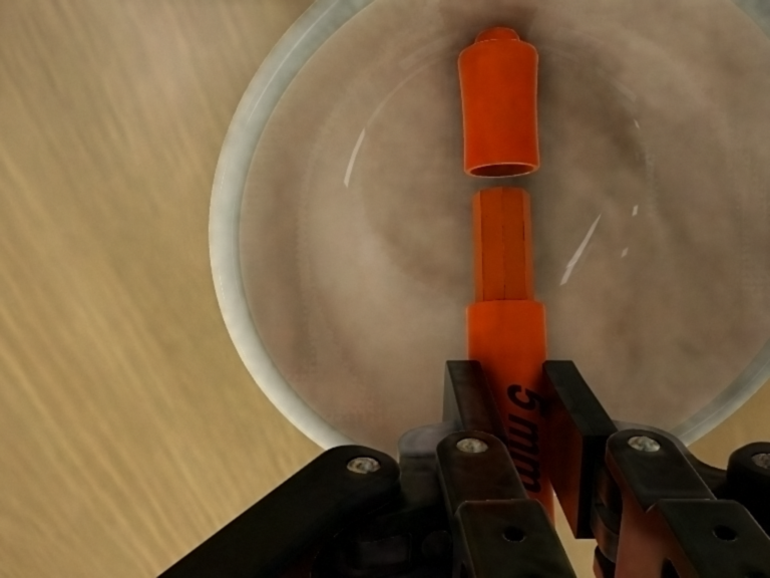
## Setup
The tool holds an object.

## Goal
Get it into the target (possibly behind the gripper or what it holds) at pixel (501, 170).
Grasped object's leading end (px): (501, 196)
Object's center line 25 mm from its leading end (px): (504, 298)
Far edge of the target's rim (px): (501, 176)
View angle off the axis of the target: 79°
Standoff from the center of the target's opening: 6 mm
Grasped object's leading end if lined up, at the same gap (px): (502, 194)
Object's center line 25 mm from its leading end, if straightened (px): (504, 300)

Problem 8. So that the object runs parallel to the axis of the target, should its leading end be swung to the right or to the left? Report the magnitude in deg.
0°

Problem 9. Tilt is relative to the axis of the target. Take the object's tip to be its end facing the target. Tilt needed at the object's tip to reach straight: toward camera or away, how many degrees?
Toward, 10°

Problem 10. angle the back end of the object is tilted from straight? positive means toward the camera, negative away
+10°

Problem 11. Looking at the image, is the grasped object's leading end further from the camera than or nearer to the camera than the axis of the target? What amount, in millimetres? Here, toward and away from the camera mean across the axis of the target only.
2 mm further

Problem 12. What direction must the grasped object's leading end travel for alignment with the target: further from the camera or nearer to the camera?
Nearer
